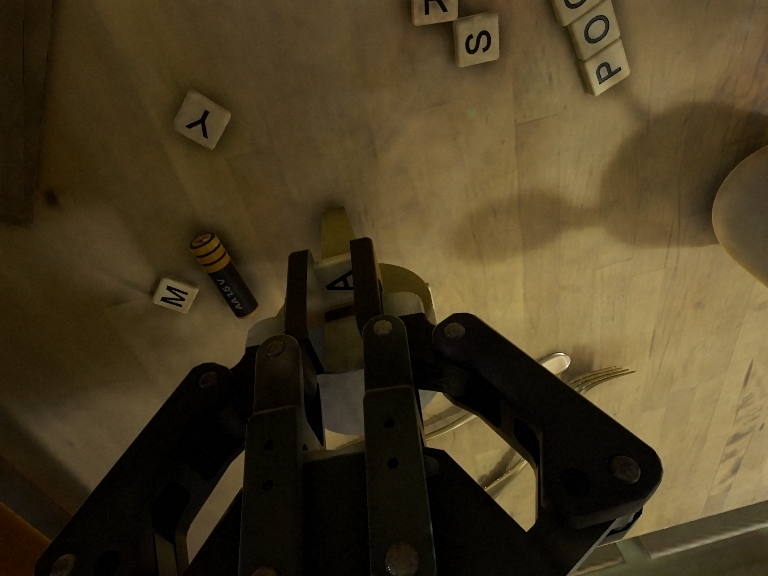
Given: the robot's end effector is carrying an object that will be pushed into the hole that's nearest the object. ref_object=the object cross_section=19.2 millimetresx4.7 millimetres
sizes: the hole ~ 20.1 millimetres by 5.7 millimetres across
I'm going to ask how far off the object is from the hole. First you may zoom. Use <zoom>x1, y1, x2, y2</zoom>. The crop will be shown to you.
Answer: <zoom>270, 240, 390, 360</zoom>
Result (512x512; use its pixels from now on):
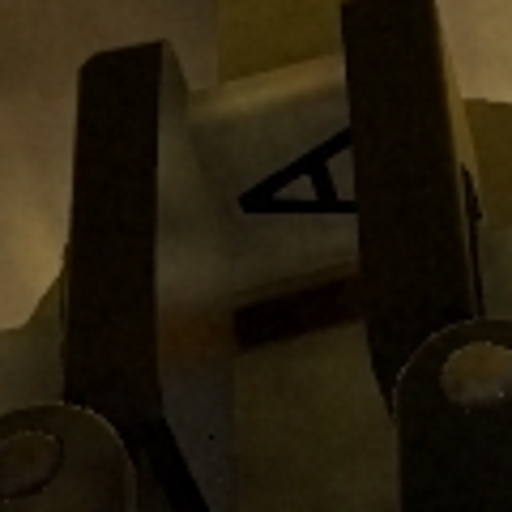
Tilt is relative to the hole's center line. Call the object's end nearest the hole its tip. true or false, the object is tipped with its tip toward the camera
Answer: false
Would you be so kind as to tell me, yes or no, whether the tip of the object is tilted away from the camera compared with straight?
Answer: Yes
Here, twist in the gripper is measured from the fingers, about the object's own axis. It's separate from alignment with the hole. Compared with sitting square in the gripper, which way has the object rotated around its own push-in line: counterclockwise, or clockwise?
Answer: It has rotated counterclockwise, by 6 degrees.
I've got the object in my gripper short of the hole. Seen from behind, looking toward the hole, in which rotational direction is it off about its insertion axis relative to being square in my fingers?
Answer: Counter-clockwise
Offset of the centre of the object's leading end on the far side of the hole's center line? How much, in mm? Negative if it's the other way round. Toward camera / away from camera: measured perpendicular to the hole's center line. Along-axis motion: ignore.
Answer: 3
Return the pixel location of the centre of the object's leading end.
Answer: (323, 254)
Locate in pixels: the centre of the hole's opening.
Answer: (340, 301)
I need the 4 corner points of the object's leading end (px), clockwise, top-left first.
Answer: (214, 265), (424, 208), (433, 243), (220, 301)
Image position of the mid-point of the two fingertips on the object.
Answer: (280, 102)
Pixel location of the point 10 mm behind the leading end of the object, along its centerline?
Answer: (296, 170)
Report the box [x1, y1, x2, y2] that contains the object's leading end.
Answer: [214, 208, 433, 301]
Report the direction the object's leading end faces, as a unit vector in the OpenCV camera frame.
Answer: [0.17, 0.72, 0.67]
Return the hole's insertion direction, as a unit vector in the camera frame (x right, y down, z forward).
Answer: [0.22, 0.78, 0.59]
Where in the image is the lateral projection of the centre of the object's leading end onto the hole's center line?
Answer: (330, 274)
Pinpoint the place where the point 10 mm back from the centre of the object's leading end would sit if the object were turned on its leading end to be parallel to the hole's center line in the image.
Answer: (292, 163)
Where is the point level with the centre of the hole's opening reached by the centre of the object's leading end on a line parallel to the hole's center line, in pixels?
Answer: (332, 281)
